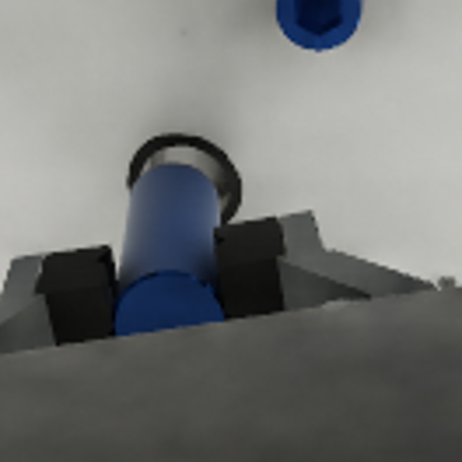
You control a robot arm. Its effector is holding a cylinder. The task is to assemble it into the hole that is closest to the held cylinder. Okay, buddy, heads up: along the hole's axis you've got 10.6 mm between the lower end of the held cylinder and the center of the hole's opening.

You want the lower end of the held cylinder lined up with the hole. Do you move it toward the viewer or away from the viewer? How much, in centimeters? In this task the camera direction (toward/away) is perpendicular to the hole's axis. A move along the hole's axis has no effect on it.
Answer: 0.22 cm away
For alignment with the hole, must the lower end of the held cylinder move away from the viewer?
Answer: yes
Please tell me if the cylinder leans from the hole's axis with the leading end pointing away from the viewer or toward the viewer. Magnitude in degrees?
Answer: 15° away
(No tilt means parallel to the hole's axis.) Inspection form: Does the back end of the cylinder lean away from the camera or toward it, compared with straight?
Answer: The back end leans 15° toward the camera.
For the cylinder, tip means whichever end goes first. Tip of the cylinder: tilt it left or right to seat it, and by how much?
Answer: Right by 7°
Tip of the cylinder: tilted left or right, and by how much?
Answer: Left by 7°
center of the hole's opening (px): [184, 187]
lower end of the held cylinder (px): [173, 204]
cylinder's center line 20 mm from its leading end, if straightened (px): [147, 264]
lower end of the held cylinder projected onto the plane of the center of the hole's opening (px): [185, 176]
